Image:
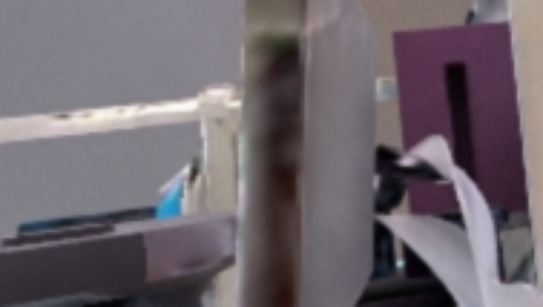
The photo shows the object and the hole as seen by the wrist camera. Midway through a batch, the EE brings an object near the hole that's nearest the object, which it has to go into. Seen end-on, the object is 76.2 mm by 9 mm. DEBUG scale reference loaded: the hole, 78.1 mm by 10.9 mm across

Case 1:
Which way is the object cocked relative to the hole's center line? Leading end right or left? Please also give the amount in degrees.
4 degrees left
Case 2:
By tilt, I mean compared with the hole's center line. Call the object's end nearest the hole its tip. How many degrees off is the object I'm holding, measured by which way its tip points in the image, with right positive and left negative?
-4°
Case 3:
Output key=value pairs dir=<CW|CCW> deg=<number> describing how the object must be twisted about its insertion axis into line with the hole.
dir=CCW deg=6
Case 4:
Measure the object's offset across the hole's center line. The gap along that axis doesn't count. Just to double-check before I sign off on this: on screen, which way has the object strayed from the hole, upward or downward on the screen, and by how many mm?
Downward, 6.7 mm
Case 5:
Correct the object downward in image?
No
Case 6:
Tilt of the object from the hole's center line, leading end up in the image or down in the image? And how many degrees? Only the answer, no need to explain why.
0 degrees
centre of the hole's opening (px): (461, 138)
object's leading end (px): (360, 152)
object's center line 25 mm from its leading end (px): (353, 153)
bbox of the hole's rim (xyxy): [442, 60, 479, 216]
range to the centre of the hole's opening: 52.4 cm
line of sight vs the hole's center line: 3 degrees
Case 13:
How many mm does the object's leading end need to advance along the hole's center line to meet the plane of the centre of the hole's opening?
Can't tell exactly when looking along the axis: roughly 163 to 217 mm. A side view would settle it.
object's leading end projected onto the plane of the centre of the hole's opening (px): (421, 151)
